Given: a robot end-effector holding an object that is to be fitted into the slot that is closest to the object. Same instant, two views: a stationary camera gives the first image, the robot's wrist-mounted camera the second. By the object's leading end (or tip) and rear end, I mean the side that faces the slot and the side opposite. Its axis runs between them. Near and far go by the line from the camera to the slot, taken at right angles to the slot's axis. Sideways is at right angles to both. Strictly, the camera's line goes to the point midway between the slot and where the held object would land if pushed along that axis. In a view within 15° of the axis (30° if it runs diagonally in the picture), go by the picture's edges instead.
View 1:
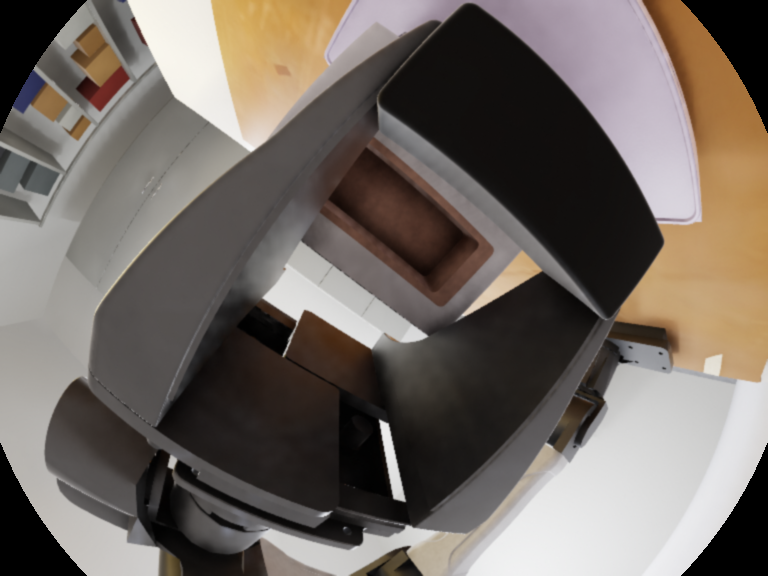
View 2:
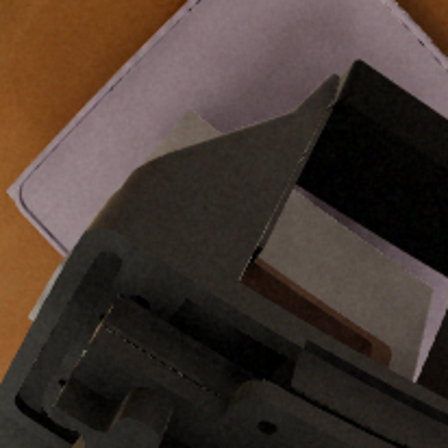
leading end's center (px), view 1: (501, 170)
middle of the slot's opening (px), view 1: (396, 215)
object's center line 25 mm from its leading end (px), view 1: (572, 177)
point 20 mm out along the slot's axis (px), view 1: (405, 227)
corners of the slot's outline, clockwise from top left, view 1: (351, 129), (480, 244), (434, 294), (302, 189)
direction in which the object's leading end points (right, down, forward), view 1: [-0.01, -0.40, 0.92]
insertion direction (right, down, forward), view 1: [-0.06, -0.38, 0.92]
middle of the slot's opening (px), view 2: (272, 315)
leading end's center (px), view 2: (378, 207)
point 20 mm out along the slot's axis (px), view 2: (317, 272)
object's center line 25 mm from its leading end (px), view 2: (441, 143)
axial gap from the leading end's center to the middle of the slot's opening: 27.1 mm
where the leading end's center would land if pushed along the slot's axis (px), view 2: (318, 266)
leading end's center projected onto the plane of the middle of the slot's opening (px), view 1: (460, 170)
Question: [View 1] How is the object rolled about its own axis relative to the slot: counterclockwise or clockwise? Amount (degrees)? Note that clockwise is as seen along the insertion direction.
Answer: counterclockwise, 4°
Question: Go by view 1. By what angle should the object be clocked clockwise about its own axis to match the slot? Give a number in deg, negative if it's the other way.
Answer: +4
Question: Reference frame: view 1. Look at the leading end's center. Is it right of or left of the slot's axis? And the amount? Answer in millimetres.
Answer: right, 19.2 mm
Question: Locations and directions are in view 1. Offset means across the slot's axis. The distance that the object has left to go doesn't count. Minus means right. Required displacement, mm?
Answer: 19.2 mm
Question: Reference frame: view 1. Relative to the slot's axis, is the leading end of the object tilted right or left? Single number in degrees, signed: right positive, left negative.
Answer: +3
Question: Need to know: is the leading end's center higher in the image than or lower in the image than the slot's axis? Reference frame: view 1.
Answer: higher
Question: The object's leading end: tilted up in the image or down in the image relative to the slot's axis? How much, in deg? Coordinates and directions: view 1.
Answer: up, 1°
